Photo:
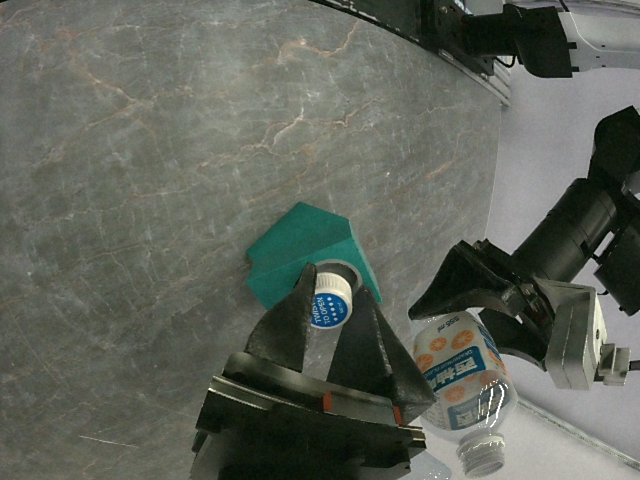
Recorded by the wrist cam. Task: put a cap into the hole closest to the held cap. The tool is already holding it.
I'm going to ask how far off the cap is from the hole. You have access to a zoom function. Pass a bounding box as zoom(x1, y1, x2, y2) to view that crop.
zoom(250, 220, 380, 350)
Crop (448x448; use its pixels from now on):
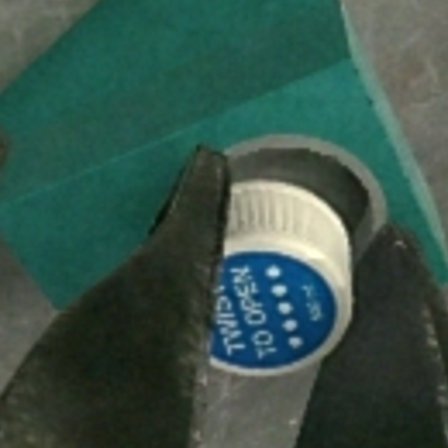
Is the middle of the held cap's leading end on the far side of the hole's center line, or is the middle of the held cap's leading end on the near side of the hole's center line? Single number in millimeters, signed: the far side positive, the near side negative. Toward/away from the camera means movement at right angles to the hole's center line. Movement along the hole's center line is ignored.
-2.5
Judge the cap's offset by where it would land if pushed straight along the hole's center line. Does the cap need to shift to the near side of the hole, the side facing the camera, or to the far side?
far
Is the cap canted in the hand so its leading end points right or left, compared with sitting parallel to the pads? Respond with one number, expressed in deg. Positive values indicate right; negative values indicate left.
+0.2
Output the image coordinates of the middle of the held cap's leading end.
(260, 255)
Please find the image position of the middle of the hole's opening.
(283, 224)
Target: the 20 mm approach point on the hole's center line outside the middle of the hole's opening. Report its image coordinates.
(285, 293)
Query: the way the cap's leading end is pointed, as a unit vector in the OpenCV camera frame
[0.03, -0.43, 0.90]
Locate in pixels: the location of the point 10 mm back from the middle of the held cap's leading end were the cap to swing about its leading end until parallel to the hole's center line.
(260, 291)
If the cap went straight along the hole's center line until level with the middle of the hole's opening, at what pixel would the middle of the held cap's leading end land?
(260, 214)
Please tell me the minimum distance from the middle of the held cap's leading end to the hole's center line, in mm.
4.9
